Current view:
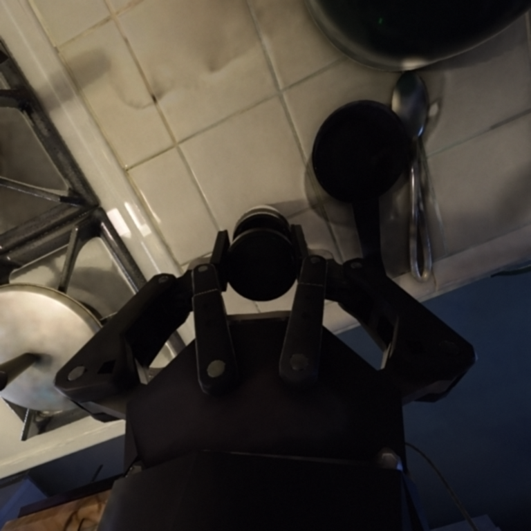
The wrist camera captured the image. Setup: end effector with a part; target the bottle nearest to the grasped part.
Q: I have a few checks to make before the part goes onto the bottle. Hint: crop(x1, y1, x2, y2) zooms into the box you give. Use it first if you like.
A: crop(200, 200, 340, 340)
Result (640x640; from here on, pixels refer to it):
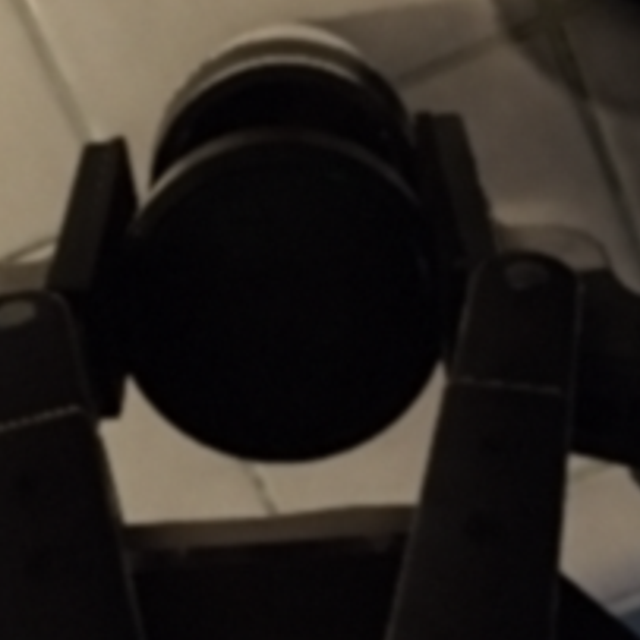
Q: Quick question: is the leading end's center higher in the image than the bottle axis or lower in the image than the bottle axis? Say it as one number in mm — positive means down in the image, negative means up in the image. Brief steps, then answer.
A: Leading end at (282, 282), bottle at (285, 200)
Gap along the axis ≈ 6.5 mm
Pushed straight on, it lands at (283, 270)
Its miss has a component of 69.8 px down in the image
Scale that way ≈ 6.7 px/mm
Offset = 69.8 / 6.7 = 10.4 mm
Answer: 10.4
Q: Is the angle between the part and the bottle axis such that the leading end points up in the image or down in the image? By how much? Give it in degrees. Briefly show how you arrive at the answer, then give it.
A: Leading end at (282, 282)
10 mm back along its center line: (281, 304)
If it were straight, that would be at (281, 301)
The difference has a component of 3.0 px down in the image
At about 7.25 px/mm, that's 3.0 / 7.25 = 0.4 mm
Its back end leans asin(0.4 / 10) = 2° that way, so its leading end points up in the image
Answer: 2° up
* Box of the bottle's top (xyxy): [148, 61, 420, 330]
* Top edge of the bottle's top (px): (284, 60)
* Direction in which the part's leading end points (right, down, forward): [0.00, -0.31, 0.95]
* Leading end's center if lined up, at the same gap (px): (284, 209)
